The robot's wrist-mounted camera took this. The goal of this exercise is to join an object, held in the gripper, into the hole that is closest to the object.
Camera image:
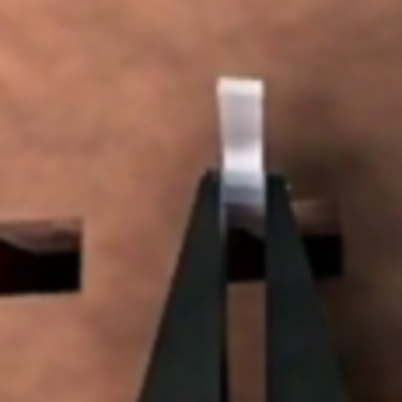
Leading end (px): [245, 214]

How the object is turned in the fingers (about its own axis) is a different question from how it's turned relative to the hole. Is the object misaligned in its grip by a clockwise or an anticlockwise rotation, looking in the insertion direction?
Clockwise

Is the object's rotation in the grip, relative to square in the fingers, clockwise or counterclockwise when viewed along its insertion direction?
Clockwise

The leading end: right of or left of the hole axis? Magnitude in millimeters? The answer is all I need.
1.9 mm left
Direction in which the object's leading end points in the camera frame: [-0.01, 0.43, 0.90]
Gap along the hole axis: 4.4 mm
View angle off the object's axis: 16.5°

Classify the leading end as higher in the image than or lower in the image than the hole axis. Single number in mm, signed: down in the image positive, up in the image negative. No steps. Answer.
-1.6

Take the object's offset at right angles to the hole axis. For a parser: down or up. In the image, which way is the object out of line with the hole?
up
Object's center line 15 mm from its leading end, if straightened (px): [197, 176]
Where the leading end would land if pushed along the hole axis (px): [257, 223]

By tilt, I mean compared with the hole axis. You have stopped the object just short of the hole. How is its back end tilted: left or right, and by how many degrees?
Right, 13.2°

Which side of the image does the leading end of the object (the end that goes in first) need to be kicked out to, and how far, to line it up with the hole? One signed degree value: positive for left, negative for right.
-13.2°

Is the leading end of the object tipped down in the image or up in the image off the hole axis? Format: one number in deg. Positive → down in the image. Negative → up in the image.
5.4

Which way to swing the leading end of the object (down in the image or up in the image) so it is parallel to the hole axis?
Up
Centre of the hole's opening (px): [278, 241]
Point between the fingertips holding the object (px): [244, 156]
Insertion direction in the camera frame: [0.22, 0.34, 0.91]

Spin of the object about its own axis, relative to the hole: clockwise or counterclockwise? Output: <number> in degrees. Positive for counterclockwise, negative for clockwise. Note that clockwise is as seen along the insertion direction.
-4.5
